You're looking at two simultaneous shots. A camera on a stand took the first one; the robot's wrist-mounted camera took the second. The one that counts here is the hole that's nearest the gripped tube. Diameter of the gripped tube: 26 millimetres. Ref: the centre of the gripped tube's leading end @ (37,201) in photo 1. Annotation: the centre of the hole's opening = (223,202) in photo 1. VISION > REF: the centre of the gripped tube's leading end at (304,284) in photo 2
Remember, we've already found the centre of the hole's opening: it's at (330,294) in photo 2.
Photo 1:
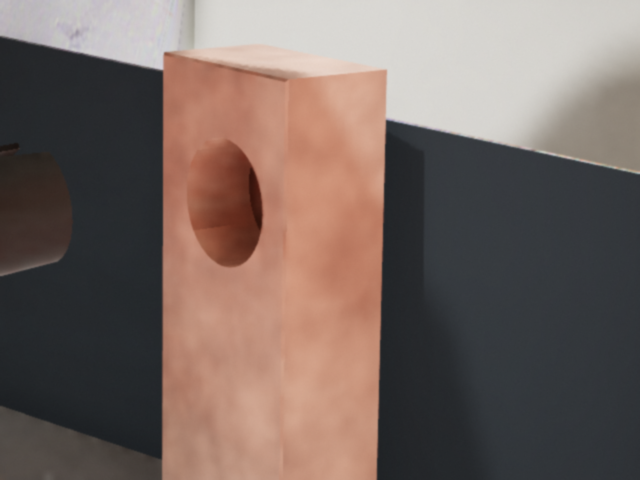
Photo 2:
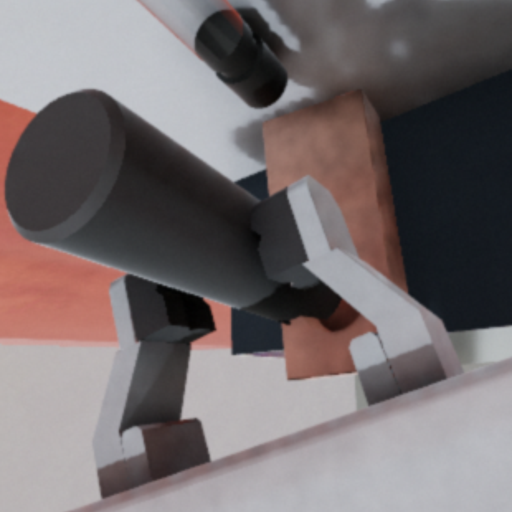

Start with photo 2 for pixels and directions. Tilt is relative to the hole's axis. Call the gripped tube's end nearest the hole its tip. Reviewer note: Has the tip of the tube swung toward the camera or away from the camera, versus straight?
The tip has swung 3° toward the camera.

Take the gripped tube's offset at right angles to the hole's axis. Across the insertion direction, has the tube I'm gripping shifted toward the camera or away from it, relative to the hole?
It has shifted toward the camera.

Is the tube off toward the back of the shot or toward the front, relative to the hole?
Toward the front

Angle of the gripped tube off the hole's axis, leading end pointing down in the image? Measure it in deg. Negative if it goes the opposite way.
3
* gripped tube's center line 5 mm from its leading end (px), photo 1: (16,206)
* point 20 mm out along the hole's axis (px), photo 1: (145,213)
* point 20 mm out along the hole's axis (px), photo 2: (309,287)
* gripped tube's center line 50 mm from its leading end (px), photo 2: (207,236)
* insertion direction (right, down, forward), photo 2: [0.43, 0.19, 0.88]
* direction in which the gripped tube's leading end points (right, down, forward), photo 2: [0.46, 0.26, 0.85]
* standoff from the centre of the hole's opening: 41.7 mm
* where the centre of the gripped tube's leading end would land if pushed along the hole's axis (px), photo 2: (349,301)
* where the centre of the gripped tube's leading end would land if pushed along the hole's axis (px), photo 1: (204,180)
